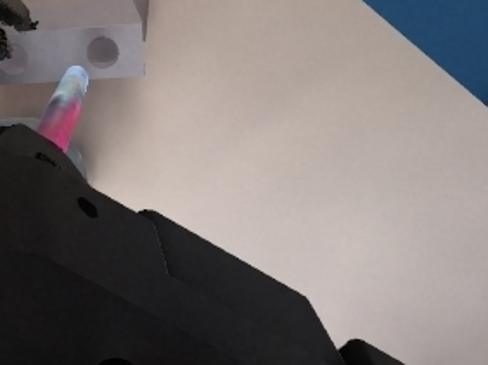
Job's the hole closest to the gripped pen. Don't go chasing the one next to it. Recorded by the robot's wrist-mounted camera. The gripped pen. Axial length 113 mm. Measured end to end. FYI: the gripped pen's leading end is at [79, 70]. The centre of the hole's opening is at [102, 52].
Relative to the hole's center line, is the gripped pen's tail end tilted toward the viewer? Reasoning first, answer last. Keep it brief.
Leading end at [79, 70]
50 mm back along its center line: [62, 113]
If it were straight, that would be at [84, 128]
The difference has a component of 16.3 px toward the viewer
At about 2.51 px/mm, that's 16.3 / 2.51 = 6.5 mm
Its tail end leans asin(6.5 / 50) = 7° that way, so its leading end points away from the viewer
Answer: yes
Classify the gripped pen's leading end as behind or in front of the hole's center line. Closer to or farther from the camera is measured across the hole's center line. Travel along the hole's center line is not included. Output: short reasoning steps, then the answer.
Leading end at [79, 70], hole at [102, 52]
Gap along the axis ≈ 4.9 mm
Pushed straight in, it lands at [79, 66]
Its miss has a component of 10.0 px away from the viewer
Scale that way ≈ 2.06 px/mm
Offset = 10.0 / 2.06 = 4.9 mm
Answer: behind
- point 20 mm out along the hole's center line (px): [106, 71]
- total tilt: 11°
